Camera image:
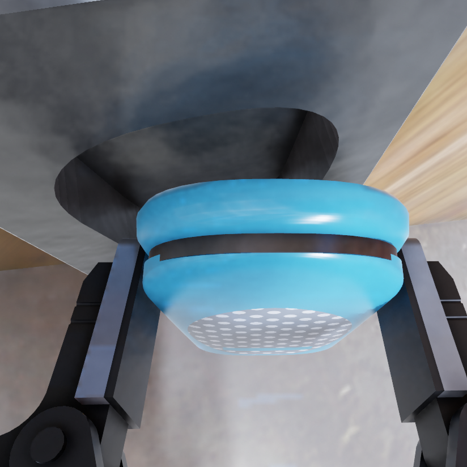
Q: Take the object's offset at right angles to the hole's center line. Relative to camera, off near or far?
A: Far

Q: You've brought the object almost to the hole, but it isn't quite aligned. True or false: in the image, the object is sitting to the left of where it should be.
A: False

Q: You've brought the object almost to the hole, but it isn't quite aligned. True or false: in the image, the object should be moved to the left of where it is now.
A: True

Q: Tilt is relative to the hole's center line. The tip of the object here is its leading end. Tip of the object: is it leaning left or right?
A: Right.

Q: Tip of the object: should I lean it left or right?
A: Left.

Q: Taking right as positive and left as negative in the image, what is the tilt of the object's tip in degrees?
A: 14.2°
